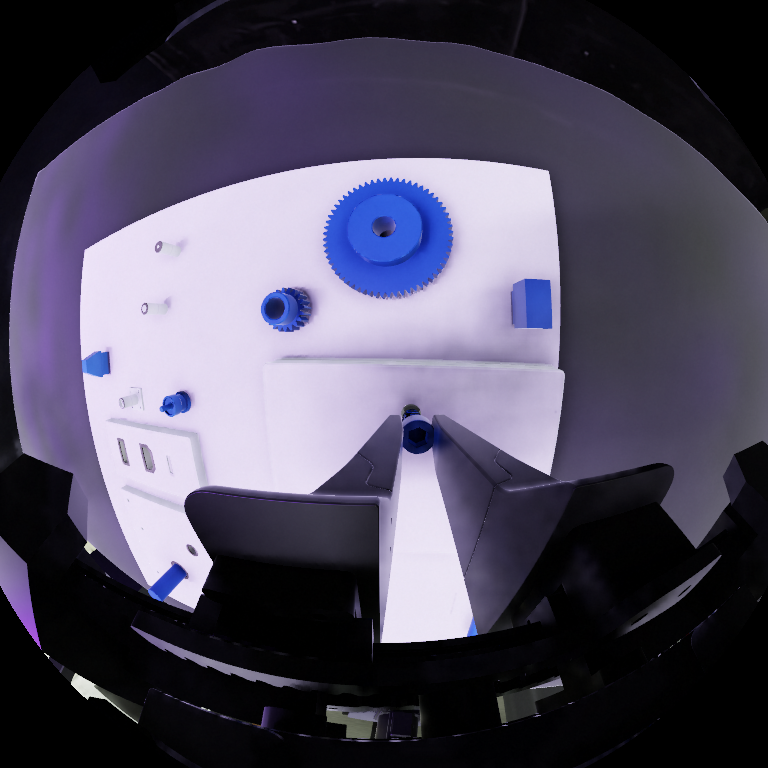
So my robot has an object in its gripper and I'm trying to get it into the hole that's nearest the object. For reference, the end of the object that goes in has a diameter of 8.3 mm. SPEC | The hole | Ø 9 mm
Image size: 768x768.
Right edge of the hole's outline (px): (420, 414)
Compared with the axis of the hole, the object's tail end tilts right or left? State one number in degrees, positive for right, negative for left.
5
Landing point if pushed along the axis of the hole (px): (411, 414)
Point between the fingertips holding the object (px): (412, 428)
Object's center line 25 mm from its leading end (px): (416, 434)
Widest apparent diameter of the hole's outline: 19 px
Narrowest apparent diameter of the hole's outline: 18 px
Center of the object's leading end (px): (411, 417)
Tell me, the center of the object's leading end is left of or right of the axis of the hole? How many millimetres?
Right, 0.4 mm
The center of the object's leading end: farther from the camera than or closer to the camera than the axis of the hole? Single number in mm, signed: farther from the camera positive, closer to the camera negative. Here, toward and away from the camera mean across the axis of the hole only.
0.1
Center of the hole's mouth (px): (411, 413)
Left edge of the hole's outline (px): (401, 412)
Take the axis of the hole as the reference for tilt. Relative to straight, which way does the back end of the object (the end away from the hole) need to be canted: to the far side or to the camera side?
Far side
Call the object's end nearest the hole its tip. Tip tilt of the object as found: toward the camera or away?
As found, the tip is tilted 2° away from the camera.
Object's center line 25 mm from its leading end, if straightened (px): (409, 436)
